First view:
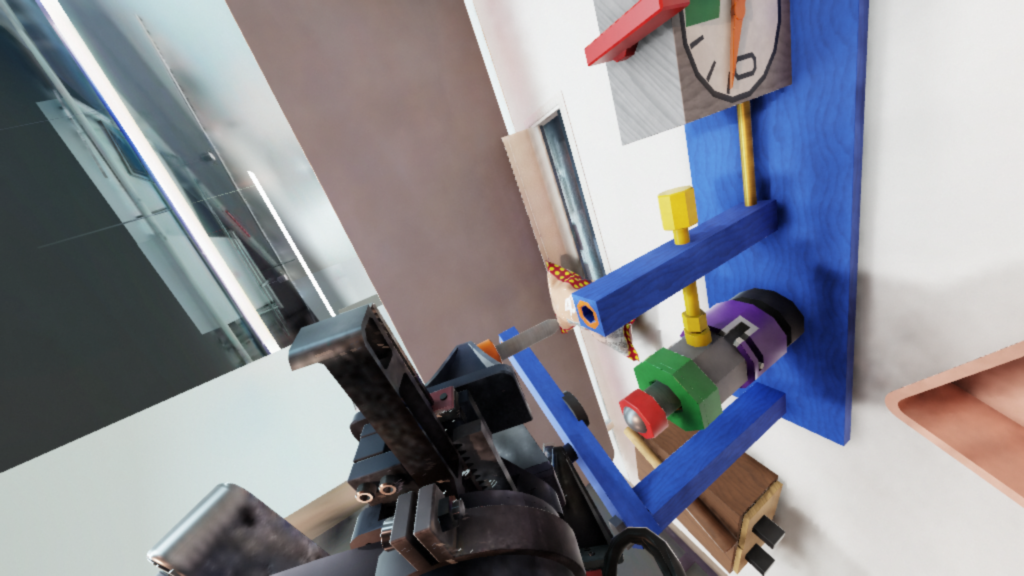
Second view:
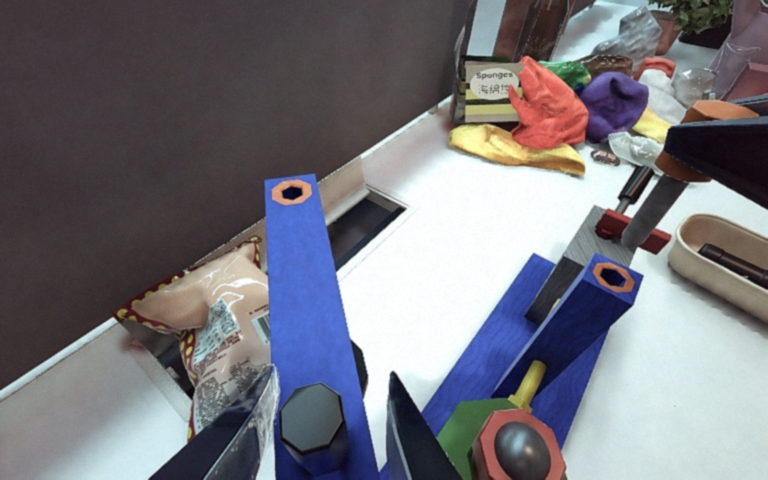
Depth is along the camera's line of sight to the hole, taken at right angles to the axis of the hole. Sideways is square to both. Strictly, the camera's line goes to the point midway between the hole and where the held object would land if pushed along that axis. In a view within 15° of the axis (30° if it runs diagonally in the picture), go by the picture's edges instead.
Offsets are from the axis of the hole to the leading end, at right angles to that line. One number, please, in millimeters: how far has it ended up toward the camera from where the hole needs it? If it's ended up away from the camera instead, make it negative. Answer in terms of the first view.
-2.1 mm

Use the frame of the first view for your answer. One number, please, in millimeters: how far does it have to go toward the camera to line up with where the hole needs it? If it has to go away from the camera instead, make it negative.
+2.1 mm

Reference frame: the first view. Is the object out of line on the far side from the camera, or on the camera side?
On the far side from the camera, 2.1 mm.

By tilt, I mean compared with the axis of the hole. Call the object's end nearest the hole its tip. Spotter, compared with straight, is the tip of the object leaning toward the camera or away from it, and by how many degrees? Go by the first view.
Toward the camera, 2°

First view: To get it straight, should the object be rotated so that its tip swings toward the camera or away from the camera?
Away from the camera

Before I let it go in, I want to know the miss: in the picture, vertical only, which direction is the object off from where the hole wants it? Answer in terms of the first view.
Up

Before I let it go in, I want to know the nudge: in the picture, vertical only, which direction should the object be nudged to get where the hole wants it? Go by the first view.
Down

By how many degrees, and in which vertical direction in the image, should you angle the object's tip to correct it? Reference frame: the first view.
2° up
